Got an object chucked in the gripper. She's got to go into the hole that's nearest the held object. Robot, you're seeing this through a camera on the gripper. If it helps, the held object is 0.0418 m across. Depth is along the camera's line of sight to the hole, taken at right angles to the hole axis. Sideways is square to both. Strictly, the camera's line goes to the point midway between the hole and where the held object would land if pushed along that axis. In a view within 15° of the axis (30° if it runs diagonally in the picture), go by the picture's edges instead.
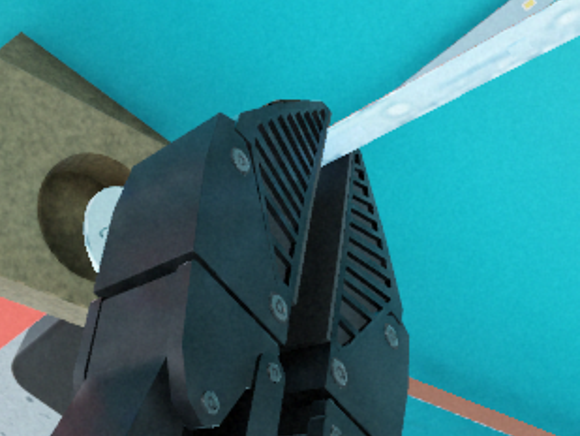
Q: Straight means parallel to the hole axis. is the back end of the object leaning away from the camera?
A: yes
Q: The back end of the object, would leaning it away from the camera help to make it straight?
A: No
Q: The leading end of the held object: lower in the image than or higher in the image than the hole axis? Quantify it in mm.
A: 14.1 mm lower
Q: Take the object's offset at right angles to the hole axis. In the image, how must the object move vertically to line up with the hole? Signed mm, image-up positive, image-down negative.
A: +14.1 mm
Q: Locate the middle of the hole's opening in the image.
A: (100,216)
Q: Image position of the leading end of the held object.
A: (130,247)
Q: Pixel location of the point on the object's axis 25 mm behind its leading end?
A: (189,219)
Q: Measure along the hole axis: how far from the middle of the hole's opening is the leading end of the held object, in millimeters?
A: 9.2 mm
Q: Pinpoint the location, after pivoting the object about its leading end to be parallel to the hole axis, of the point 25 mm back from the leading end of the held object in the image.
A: (174,227)
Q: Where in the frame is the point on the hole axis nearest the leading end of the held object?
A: (113,208)
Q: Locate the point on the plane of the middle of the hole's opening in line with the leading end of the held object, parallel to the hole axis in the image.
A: (116,253)
